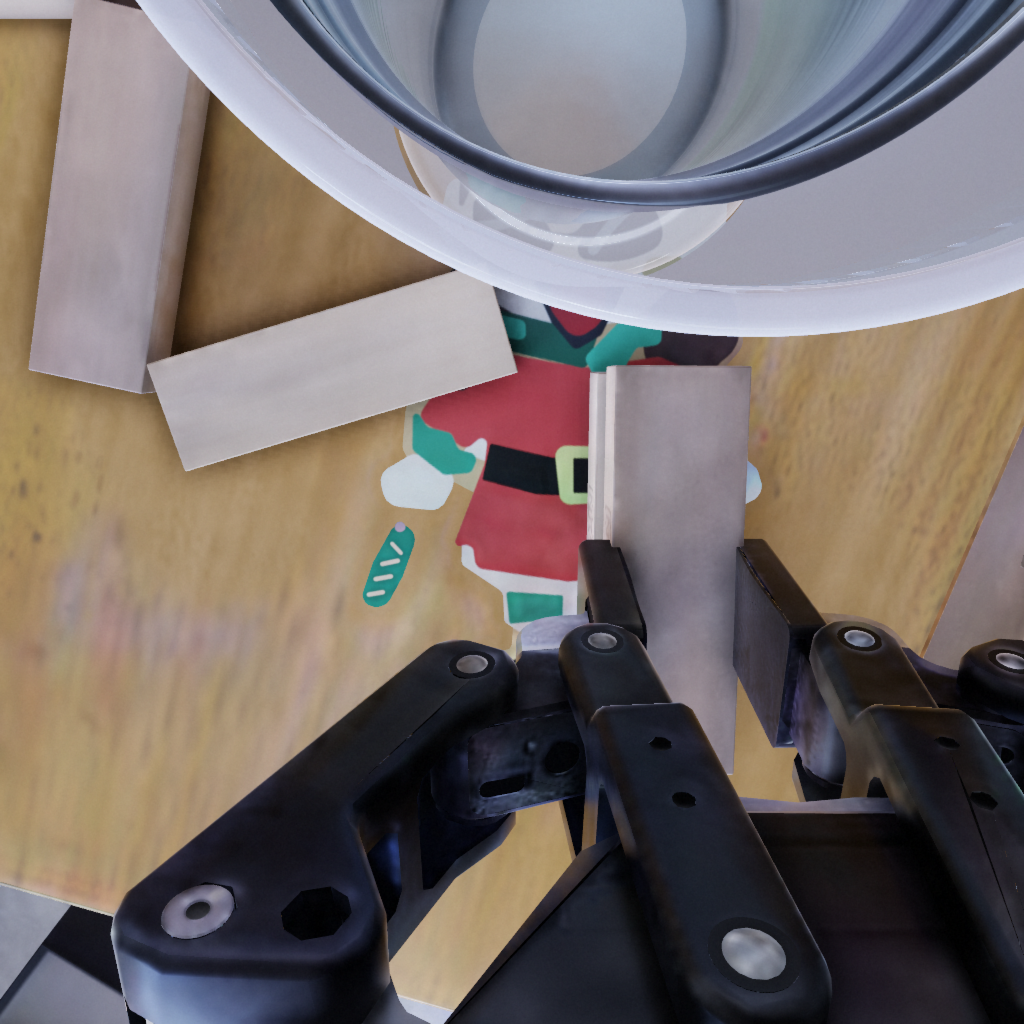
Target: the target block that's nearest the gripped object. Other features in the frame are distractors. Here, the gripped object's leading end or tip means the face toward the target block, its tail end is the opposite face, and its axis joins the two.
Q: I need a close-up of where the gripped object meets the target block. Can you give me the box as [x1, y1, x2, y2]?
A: [444, 220, 1024, 800]
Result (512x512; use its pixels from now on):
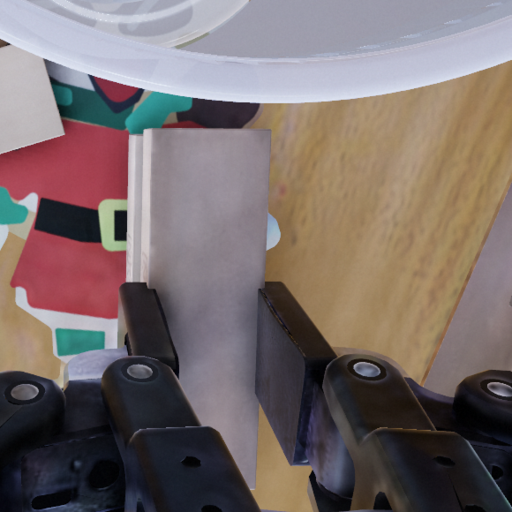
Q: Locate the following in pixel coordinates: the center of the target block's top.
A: (179, 286)
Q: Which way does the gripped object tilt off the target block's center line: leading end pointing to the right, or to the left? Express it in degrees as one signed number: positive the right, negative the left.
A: 1
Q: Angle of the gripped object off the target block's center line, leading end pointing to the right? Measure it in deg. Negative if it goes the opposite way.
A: 1
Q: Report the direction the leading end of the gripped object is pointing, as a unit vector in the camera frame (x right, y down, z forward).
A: [-0.01, -0.15, 0.99]
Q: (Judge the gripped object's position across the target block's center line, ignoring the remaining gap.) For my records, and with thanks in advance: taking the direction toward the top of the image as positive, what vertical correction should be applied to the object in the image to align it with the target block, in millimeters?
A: -1.4 mm
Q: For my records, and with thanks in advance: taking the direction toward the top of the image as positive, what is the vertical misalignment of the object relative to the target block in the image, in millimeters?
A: +1.4 mm
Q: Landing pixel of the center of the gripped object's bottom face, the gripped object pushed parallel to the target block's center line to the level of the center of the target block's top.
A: (176, 280)
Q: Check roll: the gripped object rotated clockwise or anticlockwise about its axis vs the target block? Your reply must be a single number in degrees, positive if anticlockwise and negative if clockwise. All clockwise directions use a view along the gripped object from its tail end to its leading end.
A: 0
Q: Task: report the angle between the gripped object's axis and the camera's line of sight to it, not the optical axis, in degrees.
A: 16
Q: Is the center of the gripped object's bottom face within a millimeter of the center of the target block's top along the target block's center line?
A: no
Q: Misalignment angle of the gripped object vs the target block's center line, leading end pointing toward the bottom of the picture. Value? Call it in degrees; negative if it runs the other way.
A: 1
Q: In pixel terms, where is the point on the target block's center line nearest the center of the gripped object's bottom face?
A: (197, 307)
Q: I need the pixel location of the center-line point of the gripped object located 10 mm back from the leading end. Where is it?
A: (201, 311)
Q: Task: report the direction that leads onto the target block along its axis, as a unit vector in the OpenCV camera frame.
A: [-0.02, -0.17, 0.98]
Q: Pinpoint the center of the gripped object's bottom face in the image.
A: (193, 301)
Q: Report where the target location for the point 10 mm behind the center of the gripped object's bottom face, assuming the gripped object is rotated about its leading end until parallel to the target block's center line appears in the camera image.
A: (202, 312)
